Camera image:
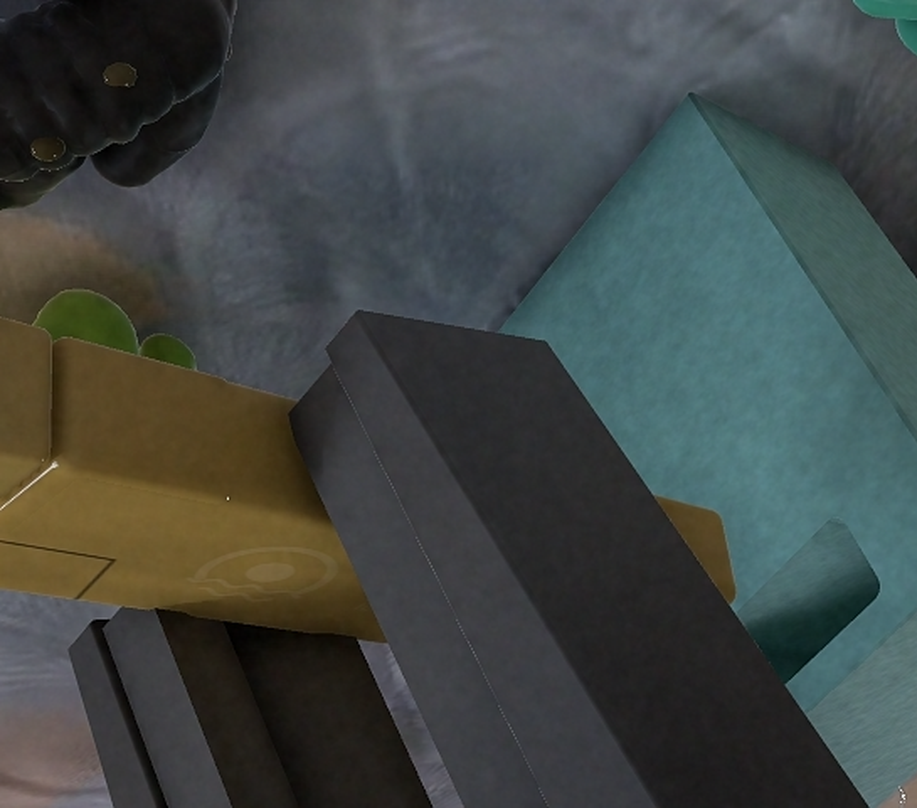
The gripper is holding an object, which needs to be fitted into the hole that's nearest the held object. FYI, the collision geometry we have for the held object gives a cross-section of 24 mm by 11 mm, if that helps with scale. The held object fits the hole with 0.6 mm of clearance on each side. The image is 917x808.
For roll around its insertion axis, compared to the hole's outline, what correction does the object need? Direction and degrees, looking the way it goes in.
Counterclockwise 18°

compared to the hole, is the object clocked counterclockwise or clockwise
clockwise

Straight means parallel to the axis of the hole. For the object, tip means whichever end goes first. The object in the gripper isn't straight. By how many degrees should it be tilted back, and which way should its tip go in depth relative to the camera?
2°, tip toward the camera

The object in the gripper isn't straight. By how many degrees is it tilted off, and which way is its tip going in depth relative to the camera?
2°, tip away from the camera

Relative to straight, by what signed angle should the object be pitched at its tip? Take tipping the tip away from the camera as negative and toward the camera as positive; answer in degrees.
+2°

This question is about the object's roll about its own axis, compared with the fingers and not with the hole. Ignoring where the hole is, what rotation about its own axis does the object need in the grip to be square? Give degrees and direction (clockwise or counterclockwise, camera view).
15° counterclockwise

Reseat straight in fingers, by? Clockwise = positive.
-15°
